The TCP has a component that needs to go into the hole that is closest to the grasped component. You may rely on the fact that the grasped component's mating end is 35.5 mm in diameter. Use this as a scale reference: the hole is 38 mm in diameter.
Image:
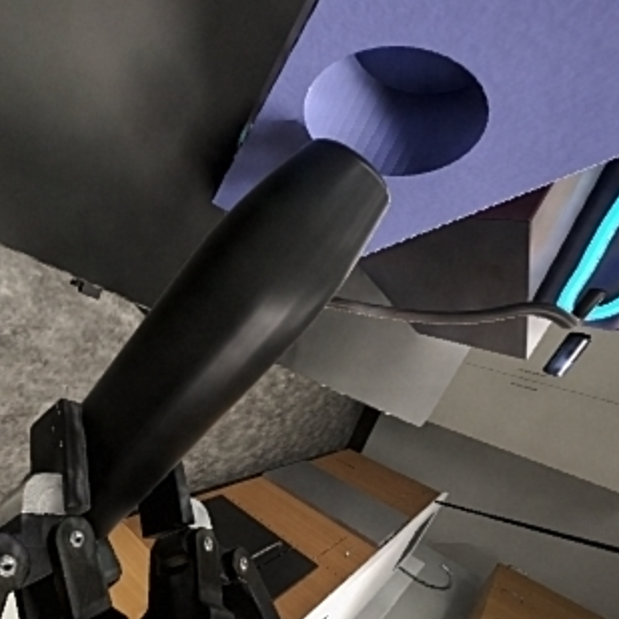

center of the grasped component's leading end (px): (351, 170)
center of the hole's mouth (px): (385, 123)
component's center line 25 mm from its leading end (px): (277, 258)
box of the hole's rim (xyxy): [304, 46, 489, 176]
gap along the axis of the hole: 8.7 mm
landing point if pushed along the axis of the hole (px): (369, 134)
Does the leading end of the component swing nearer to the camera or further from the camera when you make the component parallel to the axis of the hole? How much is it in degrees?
further, 13°
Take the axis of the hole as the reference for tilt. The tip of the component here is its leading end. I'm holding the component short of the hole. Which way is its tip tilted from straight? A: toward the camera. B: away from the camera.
A
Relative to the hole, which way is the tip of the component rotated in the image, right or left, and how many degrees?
Right, 17 degrees
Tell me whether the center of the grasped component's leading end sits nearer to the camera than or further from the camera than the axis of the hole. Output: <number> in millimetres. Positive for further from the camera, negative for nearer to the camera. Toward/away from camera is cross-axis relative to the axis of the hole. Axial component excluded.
4.8
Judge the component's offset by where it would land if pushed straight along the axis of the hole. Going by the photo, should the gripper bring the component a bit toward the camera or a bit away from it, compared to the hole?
A bit toward the camera, 4.8 mm.
